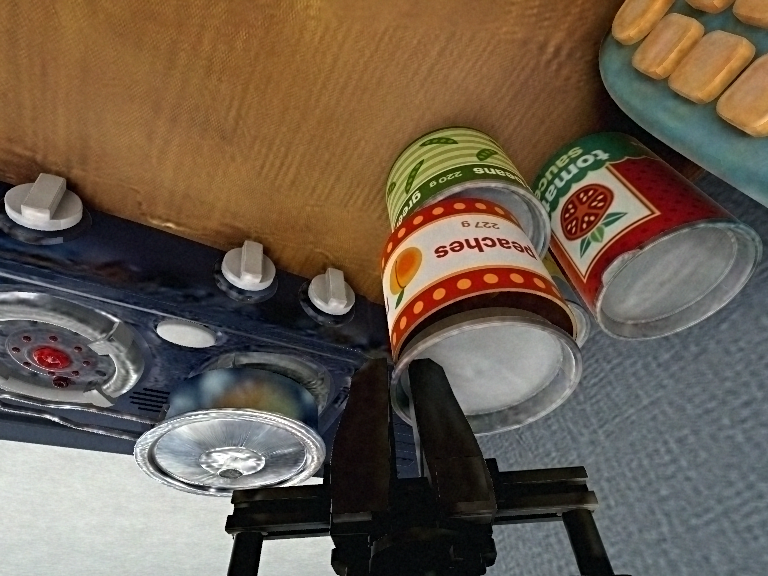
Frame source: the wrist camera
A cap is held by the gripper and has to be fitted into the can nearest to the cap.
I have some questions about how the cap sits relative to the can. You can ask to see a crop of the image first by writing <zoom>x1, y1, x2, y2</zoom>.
<zoom>270, 130, 660, 520</zoom>
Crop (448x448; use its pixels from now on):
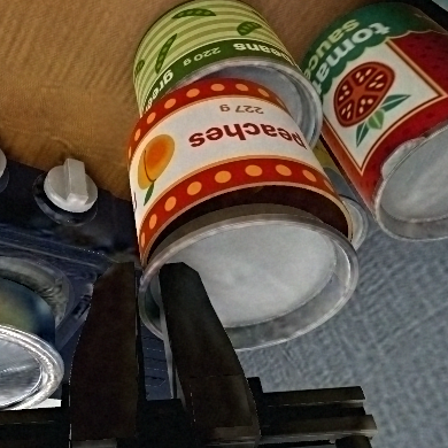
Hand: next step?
Shift the cap 3 mm right and 3 mm toward the camera. Then push it straight in.
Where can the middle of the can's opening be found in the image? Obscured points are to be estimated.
(246, 257)
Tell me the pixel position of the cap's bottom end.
(240, 271)
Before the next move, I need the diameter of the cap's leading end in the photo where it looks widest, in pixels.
196 px
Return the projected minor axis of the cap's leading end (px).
116 px
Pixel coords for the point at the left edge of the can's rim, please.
(150, 285)
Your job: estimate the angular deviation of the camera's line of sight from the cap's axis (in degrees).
54°
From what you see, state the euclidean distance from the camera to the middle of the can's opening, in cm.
15.8 cm
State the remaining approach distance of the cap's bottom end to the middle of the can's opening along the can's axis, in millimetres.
2 mm
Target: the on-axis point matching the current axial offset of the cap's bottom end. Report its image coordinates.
(248, 262)
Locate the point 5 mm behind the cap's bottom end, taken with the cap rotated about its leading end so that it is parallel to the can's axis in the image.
(244, 284)
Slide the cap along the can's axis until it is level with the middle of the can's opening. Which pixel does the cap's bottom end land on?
(238, 265)
